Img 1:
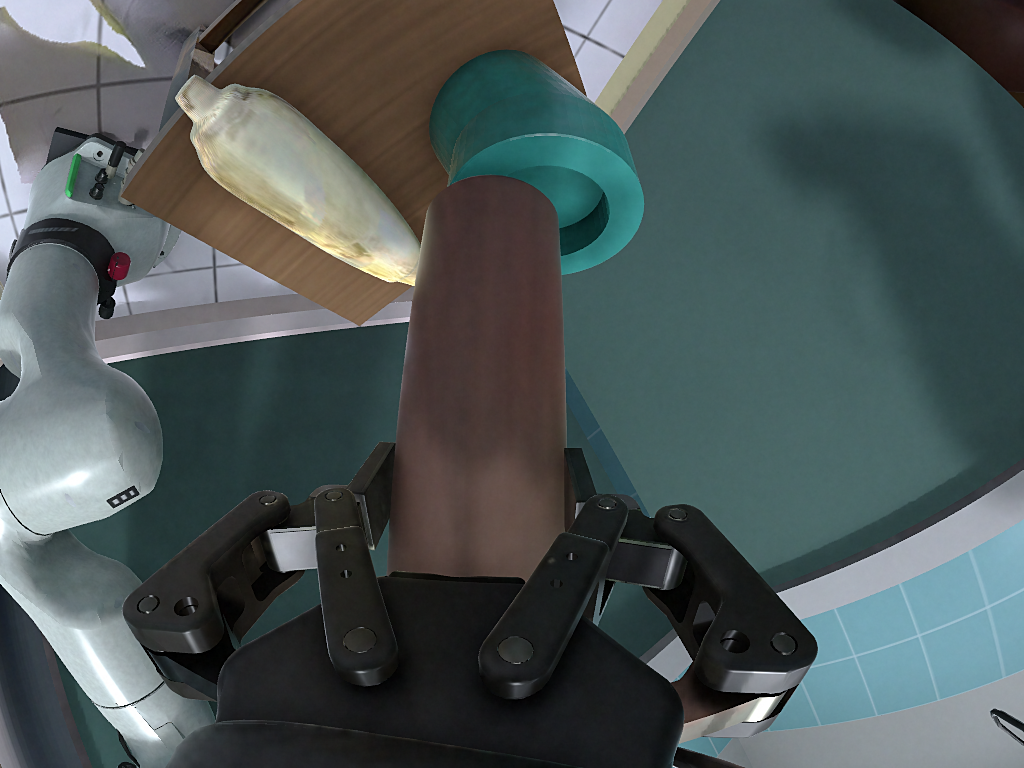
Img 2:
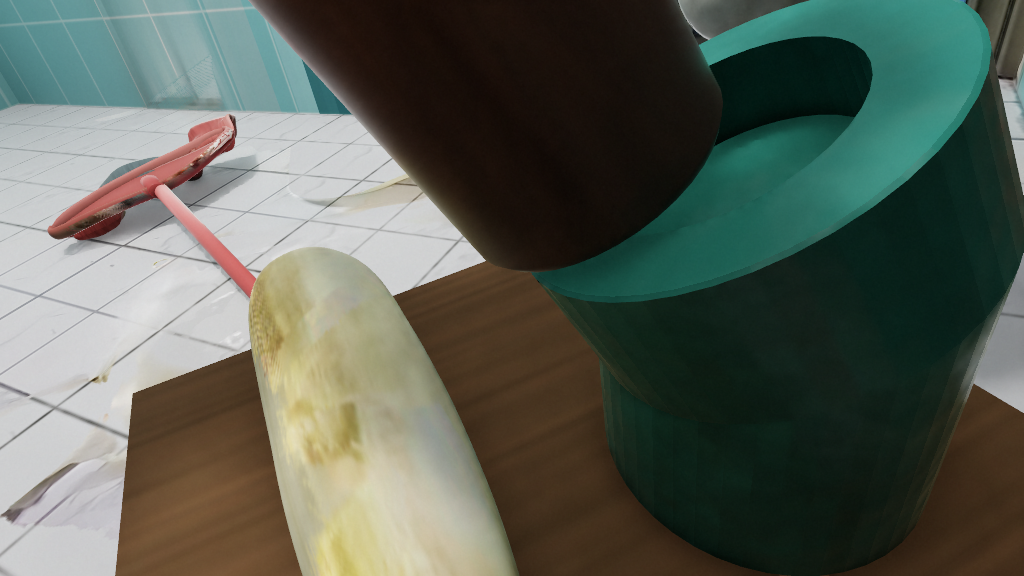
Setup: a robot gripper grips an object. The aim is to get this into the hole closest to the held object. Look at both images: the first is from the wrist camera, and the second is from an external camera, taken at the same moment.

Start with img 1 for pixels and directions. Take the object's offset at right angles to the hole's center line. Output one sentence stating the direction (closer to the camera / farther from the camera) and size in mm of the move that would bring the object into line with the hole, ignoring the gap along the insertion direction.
Move it 2.6 mm farther from the camera.
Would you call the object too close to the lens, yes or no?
Yes
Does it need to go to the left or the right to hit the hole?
right
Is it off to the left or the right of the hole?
left
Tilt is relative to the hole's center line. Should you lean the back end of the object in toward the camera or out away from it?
toward
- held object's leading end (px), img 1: (492, 219)
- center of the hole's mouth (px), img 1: (545, 216)
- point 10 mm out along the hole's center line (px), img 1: (545, 230)
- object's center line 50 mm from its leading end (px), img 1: (487, 306)
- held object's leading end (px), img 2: (592, 173)
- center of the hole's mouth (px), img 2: (707, 130)
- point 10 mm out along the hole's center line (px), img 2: (687, 93)
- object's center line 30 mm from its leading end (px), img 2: (519, 66)
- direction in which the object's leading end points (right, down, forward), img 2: [0.57, 0.63, 0.52]
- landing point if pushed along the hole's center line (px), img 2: (603, 188)
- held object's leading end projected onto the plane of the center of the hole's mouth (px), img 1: (492, 213)
